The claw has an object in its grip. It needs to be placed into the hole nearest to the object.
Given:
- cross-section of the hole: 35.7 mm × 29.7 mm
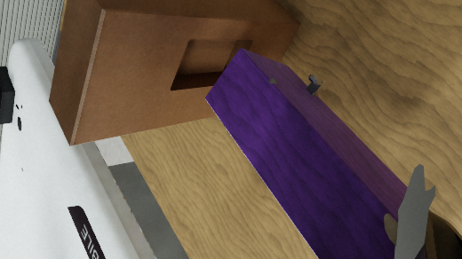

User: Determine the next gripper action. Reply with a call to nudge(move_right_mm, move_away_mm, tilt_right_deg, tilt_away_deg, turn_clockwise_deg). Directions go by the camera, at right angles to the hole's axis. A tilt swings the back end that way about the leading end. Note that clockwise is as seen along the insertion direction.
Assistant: nudge(-7.7, 0.2, 0, 6, -16)
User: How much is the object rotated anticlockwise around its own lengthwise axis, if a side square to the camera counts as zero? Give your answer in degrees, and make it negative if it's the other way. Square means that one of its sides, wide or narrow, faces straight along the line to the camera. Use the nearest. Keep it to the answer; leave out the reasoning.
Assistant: 23
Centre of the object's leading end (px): (248, 80)
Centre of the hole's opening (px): (213, 64)
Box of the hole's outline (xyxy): [169, 39, 253, 91]
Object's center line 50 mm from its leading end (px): (313, 156)
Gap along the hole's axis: 19.9 mm
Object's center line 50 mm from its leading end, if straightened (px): (316, 159)
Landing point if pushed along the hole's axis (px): (226, 54)
